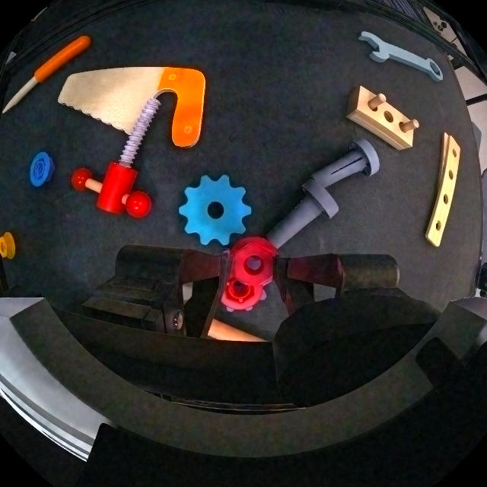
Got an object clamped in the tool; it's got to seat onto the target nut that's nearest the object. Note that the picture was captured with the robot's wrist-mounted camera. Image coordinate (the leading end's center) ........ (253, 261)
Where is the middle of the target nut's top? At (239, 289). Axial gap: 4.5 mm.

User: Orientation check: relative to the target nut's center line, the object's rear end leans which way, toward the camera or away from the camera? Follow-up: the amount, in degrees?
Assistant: 5° toward
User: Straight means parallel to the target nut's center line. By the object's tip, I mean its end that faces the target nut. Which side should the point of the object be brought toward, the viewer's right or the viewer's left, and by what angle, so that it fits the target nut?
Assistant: The viewer's left, 5°
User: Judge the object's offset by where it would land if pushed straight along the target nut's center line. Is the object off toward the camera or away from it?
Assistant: toward
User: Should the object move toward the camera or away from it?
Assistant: away
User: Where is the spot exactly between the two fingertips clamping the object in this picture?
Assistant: (252, 261)
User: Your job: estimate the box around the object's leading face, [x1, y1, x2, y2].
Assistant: [228, 236, 278, 285]
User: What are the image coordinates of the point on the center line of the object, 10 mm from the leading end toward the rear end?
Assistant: (253, 264)
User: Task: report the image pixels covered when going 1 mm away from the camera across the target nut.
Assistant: 1.3
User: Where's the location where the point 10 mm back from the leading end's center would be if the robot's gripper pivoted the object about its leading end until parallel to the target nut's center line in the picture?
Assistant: (255, 265)
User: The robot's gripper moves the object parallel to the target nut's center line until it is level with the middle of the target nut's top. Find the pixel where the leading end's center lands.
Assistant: (252, 259)
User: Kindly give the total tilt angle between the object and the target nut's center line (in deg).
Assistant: 7
